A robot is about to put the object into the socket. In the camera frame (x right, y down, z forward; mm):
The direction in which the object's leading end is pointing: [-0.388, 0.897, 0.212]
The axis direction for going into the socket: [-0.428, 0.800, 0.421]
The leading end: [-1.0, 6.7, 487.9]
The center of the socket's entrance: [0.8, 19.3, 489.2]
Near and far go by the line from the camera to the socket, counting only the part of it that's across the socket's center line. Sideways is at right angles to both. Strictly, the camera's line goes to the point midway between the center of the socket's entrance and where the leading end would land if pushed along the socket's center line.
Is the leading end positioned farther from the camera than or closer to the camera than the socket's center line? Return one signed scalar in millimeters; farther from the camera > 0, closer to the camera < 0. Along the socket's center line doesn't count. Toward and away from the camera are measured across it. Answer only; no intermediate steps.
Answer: 3.0
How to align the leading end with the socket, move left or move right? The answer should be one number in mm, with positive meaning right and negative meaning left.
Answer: 7.6
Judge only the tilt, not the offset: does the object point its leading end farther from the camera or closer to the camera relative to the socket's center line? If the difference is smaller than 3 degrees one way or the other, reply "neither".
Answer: Closer
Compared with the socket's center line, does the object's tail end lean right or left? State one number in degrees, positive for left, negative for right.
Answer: 5
